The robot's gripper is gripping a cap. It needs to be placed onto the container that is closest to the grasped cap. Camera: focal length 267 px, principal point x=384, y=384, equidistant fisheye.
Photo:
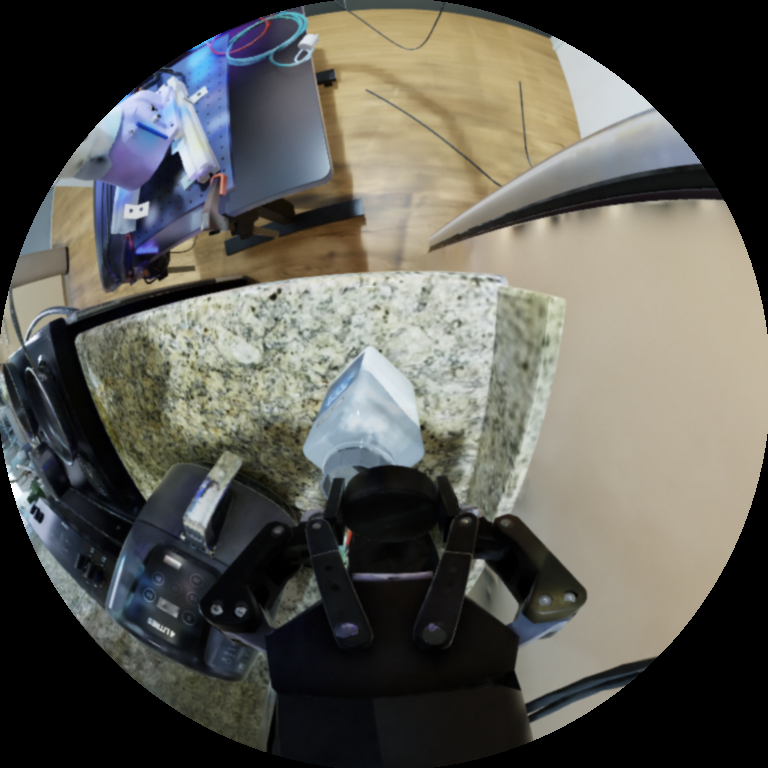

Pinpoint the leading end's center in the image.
x=391, y=495

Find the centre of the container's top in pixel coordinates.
x=357, y=490

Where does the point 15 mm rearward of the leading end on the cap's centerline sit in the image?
x=391, y=515

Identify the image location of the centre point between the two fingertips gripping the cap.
x=390, y=486

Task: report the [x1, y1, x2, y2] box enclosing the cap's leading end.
[345, 464, 436, 518]

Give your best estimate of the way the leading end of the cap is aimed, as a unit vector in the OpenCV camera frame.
[0.00, -0.49, 0.87]

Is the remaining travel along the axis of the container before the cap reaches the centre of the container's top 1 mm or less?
No

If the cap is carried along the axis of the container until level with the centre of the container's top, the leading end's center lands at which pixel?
x=390, y=481

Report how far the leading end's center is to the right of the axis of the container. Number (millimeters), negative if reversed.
21.3

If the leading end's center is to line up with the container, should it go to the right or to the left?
Left

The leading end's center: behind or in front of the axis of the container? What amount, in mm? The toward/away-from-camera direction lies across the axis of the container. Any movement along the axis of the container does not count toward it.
In front, 11.6 mm

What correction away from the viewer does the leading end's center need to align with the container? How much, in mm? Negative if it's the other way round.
11.6

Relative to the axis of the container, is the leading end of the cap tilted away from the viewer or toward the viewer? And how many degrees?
Toward, 5°

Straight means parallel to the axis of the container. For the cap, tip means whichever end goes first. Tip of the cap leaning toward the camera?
Yes

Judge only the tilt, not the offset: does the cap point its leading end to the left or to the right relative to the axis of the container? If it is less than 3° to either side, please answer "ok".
ok
